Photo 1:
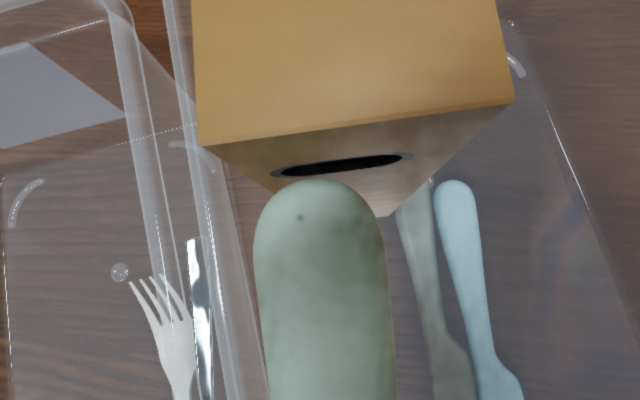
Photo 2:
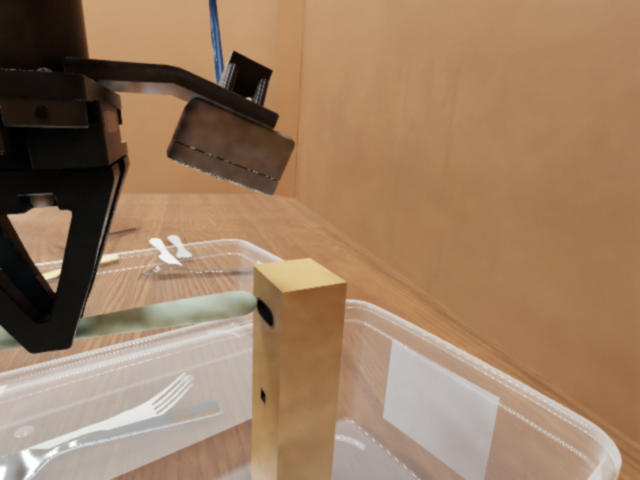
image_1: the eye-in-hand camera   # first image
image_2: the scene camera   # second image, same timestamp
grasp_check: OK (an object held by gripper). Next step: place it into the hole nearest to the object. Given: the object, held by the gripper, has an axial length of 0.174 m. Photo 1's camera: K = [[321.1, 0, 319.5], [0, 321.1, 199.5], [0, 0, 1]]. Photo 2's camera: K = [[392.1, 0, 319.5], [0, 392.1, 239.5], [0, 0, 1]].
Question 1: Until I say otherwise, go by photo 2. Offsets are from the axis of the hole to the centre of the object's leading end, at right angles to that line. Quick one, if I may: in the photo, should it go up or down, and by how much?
Down, 7 mm
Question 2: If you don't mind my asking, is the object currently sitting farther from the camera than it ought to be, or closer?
farther
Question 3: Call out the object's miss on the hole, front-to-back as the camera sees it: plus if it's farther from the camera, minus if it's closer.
+3 mm
